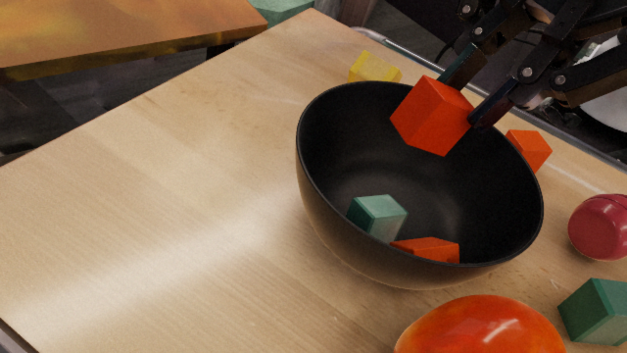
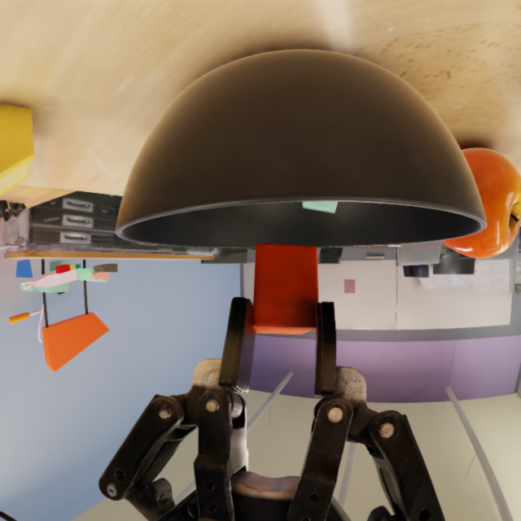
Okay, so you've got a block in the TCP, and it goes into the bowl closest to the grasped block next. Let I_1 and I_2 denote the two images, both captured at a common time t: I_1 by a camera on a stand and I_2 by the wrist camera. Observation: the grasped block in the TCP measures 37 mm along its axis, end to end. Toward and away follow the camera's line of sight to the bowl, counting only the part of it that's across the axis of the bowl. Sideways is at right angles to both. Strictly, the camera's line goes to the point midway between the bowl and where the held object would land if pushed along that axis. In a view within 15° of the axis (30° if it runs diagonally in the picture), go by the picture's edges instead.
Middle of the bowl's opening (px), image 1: [421, 157]
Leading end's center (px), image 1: [416, 137]
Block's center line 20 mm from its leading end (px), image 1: [435, 114]
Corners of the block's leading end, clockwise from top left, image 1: [388, 118], [425, 131], [444, 157], [406, 144]
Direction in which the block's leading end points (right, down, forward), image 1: [-0.51, 0.70, 0.49]
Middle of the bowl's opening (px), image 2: [301, 238]
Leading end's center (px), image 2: [282, 258]
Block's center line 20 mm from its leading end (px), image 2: [281, 296]
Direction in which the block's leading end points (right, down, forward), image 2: [0.04, -0.94, 0.35]
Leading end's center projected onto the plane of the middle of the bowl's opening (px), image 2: [282, 239]
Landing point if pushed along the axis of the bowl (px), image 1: [411, 148]
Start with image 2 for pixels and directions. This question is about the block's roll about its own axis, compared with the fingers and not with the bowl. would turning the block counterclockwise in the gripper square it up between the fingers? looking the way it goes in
yes
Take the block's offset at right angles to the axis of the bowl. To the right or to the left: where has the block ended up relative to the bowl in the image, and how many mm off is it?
To the left, 10 mm
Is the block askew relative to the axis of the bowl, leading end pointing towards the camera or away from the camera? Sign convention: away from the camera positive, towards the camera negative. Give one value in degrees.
20
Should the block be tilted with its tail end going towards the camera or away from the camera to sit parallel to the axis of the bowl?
Away
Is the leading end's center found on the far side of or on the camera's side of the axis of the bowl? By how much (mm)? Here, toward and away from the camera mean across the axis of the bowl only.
3 mm to the far side
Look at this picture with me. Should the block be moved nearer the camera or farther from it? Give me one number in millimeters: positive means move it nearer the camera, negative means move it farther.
+3 mm
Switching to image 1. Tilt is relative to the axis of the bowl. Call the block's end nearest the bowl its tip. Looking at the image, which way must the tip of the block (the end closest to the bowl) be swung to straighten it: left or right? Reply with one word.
right
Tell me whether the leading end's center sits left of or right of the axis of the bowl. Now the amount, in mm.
9 mm left
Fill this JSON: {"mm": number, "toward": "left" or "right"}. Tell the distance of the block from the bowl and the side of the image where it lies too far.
{"mm": 9, "toward": "left"}
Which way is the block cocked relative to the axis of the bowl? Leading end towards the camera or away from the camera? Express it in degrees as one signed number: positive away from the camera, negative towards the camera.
-16
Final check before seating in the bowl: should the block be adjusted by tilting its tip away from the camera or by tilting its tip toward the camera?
It should be adjusted by tilting its tip 16° away from the camera.
